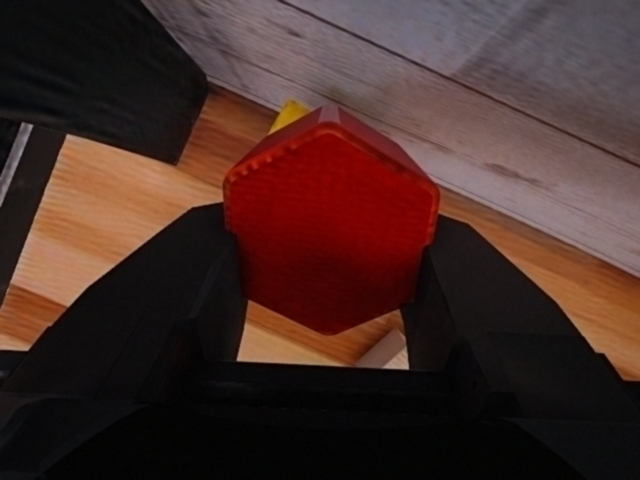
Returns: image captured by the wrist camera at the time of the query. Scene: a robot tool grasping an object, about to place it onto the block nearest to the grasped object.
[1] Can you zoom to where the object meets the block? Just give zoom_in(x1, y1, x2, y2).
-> zoom_in(130, 0, 450, 320)
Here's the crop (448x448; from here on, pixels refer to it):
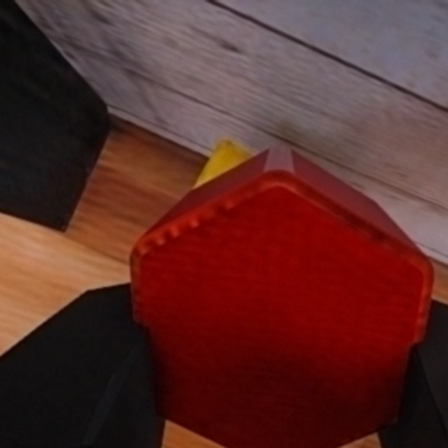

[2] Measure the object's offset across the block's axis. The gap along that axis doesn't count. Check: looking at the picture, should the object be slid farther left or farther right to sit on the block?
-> Farther left

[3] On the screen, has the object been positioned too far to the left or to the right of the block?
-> It has been positioned too far to the right.

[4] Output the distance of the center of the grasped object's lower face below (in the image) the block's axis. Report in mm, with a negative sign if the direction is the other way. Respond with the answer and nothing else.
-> 5.6

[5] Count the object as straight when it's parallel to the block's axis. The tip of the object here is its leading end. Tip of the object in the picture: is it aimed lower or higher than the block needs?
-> higher

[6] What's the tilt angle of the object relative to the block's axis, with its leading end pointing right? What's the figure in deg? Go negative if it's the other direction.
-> 2

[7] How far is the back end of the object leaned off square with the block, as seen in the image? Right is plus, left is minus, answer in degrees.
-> -2°
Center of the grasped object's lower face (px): (279, 257)
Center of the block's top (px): (246, 232)
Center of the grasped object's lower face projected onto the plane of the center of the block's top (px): (278, 258)
